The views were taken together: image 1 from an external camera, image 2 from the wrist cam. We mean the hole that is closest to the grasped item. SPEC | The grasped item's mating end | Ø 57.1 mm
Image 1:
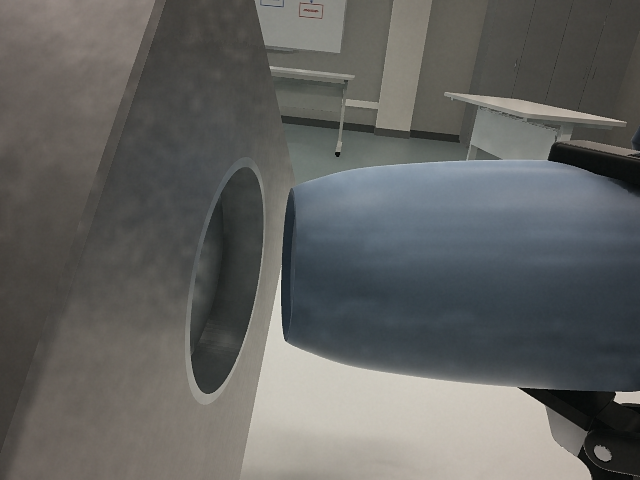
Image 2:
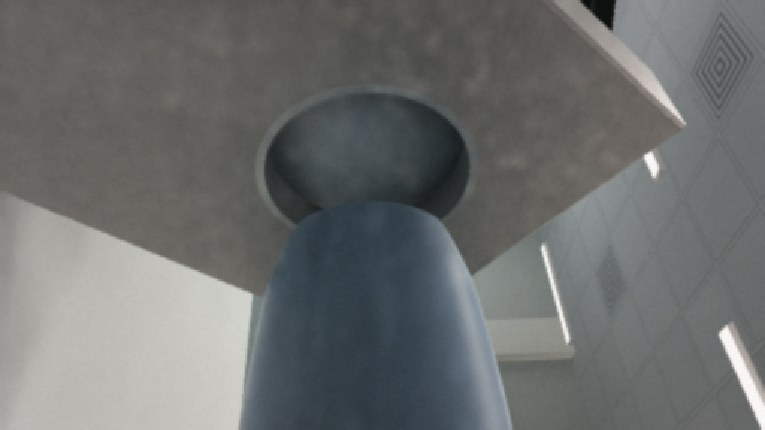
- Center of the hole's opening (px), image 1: (234, 278)
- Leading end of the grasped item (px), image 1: (286, 263)
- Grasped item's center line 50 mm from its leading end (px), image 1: (441, 269)
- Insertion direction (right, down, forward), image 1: [-0.99, -0.14, 0.09]
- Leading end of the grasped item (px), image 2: (368, 238)
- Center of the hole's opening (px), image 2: (367, 177)
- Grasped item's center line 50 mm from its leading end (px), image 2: (374, 405)
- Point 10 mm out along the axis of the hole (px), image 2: (368, 200)
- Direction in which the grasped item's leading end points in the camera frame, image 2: [-0.04, -0.88, 0.48]
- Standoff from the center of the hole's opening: 11.8 mm
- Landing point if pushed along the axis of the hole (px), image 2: (367, 210)
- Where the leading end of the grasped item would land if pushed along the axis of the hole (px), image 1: (249, 258)

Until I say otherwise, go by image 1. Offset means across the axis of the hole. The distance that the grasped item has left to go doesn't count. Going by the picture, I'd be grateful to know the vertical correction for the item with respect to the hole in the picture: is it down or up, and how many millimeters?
Down, 6.4 mm

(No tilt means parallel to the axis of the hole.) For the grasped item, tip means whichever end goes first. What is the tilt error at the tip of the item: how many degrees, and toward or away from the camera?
14° toward the camera

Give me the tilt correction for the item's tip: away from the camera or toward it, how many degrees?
Away from the camera, 14°

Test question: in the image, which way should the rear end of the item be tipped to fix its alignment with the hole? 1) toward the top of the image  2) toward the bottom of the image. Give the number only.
2

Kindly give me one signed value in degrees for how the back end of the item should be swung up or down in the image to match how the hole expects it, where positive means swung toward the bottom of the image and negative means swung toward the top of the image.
+7°

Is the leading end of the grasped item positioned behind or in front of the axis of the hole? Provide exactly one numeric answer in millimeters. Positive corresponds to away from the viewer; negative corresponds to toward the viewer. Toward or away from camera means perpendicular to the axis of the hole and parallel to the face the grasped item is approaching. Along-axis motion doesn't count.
12.7

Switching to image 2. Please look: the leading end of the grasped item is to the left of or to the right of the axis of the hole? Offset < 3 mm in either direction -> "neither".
neither
